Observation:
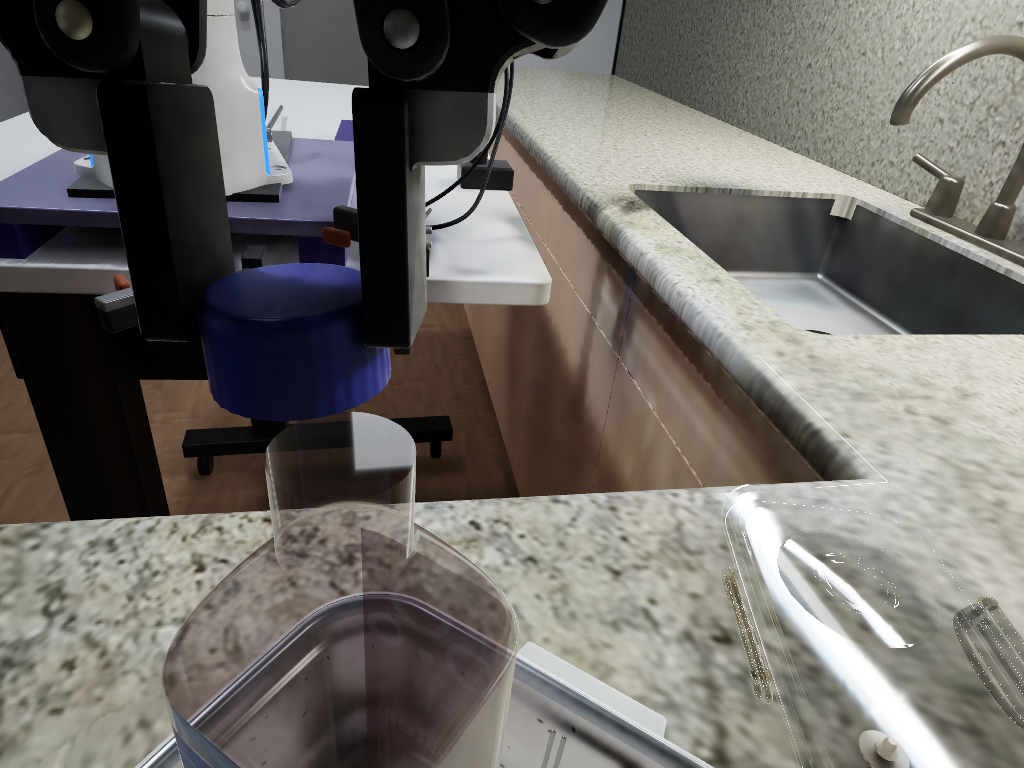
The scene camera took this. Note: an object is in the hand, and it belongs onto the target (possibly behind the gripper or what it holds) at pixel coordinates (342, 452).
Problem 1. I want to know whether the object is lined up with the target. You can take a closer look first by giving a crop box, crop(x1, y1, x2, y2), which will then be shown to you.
crop(170, 220, 510, 560)
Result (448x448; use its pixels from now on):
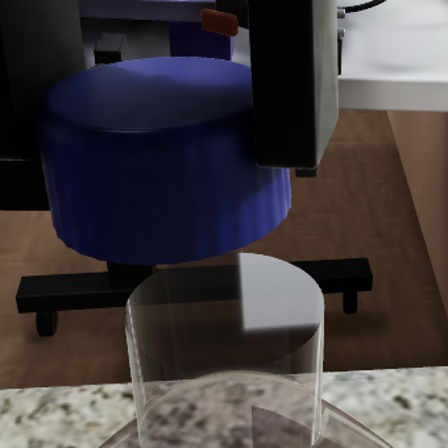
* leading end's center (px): (176, 206)
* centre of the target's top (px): (227, 306)
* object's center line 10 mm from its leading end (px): (167, 138)
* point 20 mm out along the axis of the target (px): (221, 173)
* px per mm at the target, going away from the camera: 4.6
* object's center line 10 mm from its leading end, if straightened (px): (171, 140)
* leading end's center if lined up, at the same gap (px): (224, 252)
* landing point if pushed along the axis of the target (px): (180, 258)
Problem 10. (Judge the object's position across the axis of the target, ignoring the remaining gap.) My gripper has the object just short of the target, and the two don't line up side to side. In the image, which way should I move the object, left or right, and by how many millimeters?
Right, 5.8 mm
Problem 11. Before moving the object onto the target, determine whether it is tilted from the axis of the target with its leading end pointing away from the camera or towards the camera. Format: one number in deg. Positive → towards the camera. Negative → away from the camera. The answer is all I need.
4
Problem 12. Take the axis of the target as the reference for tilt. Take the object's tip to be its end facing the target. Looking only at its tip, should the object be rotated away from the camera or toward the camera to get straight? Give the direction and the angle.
Away from the camera, 4°
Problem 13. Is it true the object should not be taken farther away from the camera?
Yes
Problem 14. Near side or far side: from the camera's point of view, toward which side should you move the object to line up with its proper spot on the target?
Near side
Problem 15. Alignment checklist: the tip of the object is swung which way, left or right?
right
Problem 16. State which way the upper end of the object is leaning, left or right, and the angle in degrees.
Left, 3 degrees
